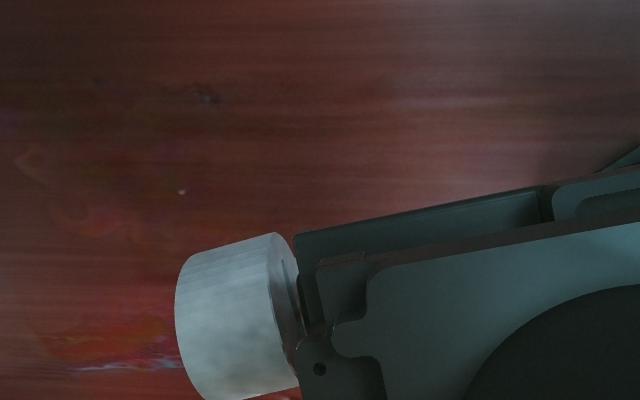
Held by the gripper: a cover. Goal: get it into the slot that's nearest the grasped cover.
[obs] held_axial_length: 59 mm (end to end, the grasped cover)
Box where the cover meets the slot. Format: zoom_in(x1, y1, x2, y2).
zoom_in(200, 200, 400, 400)
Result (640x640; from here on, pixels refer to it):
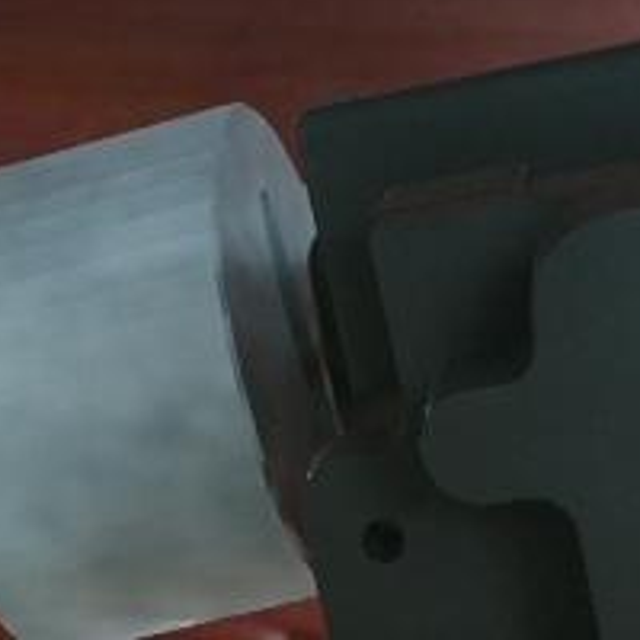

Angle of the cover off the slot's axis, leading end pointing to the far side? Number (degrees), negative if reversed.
-9

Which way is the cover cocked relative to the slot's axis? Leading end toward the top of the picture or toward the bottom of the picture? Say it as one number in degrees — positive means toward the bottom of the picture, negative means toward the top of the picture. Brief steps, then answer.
Leading end at [329, 371]
10 mm back along its center line: [404, 354]
If it were straight, that would be at [402, 353]
The difference has a component of 1.5 px toward the bottom of the picture
At about 8.0 px/mm, that's 1.5 / 8.0 = 0.2 mm
Its tail end leans asin(0.2 / 10) = 1° that way, so its leading end points toward the top of the picture
Answer: -1

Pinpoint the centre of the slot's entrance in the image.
[300, 330]

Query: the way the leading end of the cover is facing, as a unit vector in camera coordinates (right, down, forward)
[-0.98, 0.22, -0.04]

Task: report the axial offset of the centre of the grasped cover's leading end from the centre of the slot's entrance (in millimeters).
2.8 mm
